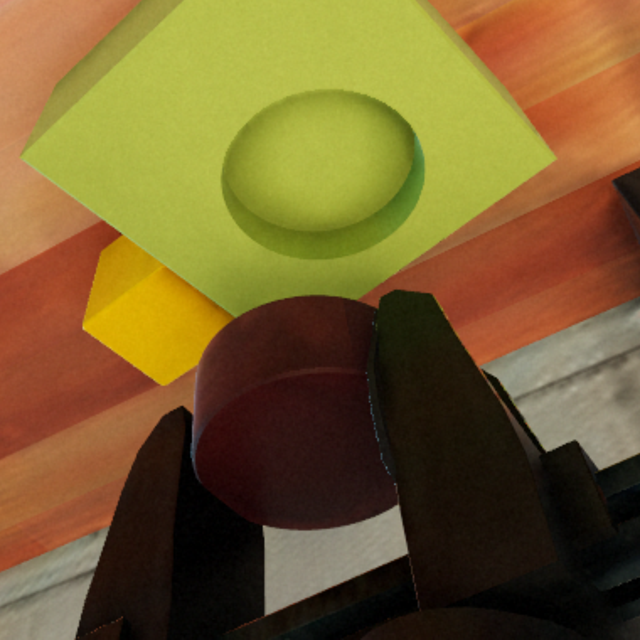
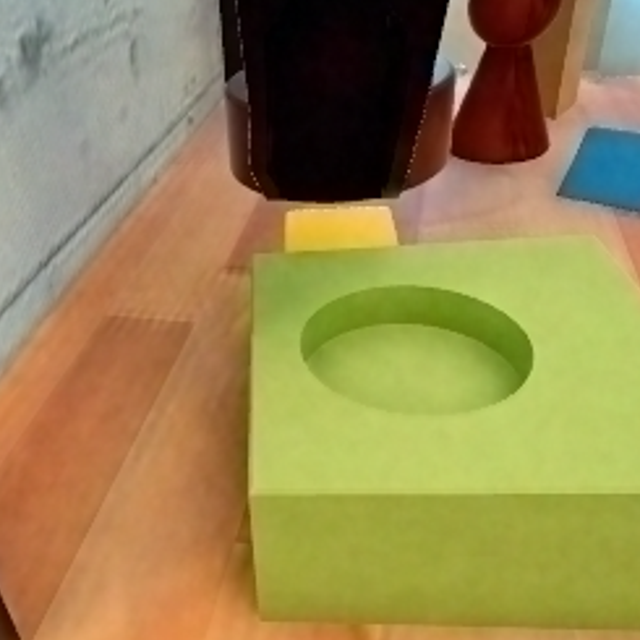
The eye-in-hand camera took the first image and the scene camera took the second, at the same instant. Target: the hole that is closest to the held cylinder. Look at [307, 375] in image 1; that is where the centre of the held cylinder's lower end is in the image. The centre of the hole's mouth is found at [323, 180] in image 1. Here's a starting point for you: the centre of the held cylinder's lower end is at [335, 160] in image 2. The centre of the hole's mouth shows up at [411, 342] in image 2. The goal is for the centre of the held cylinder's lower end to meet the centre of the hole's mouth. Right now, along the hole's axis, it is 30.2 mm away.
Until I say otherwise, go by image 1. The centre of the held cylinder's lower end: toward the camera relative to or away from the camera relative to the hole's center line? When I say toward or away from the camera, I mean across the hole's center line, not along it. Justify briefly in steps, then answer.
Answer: Image 1: leading end at [307, 375], hole at [323, 180]
Image 2: leading end at [335, 160], hole at [411, 342]
Let g be the gap along the axis, d the offset away from image 1's camera, and s the offset to the right in image 1
s ≈ -8.3 mm
In image 1 it looks 34.4 mm out along the axis: 0.57 g + 0.82 d + 0.04 s = 34.4
In image 2 it looks 33.9 mm out along the axis: 0.82 g + 0.23 d - 0.53 s = 33.9
Solving: g = 29.9 mm, d = 21.5 mm
So: away
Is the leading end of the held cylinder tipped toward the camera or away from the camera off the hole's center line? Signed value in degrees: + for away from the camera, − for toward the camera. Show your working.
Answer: If it were straight, the held cylinder would be seen about 49° from end-on
It's seen about 50° from end-on
Its back end leans 50 - 49 = 1° away from the camera, so its leading end points toward the camera
So: -1
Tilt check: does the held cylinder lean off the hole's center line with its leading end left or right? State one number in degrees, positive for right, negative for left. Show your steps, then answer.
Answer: Leading end at [307, 375]
10 mm back along its center line: [313, 423]
If it were straight, that would be at [313, 423]
The difference has a component of 0.3 px right
At about 5.87 px/mm, that's 0.3 / 5.87 = 0.1 mm
Its back end leans asin(0.1 / 10) = 1° that way, so its leading end points left
So: -1
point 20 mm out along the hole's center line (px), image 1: [335, 242]
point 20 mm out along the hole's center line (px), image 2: [418, 250]
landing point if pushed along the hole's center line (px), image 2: [335, 293]
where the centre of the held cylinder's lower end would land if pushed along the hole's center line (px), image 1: [296, 265]
